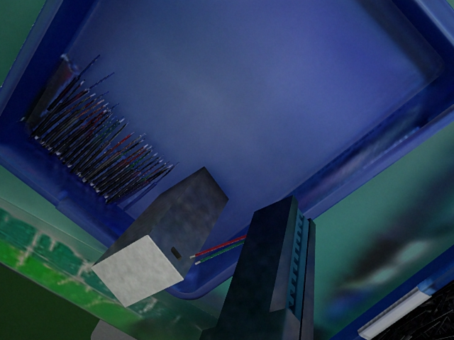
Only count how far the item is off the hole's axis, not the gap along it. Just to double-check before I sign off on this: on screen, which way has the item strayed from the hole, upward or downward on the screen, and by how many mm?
Downward, 5.7 mm

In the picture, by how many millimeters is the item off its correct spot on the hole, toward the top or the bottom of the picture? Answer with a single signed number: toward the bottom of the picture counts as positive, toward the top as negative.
+5.7 mm

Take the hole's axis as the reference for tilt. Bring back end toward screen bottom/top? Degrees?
Toward screen top, 3°

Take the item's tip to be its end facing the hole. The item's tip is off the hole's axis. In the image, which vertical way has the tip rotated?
Up

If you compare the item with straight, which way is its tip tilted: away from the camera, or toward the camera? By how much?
Away from the camera, 4 degrees

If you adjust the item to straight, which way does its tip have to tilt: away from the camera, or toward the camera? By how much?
Toward the camera, 4 degrees

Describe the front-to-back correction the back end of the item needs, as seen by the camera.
Leaning away from the camera

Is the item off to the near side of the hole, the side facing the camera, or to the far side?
near

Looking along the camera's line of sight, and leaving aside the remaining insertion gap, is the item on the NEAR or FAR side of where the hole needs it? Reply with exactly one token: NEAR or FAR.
NEAR
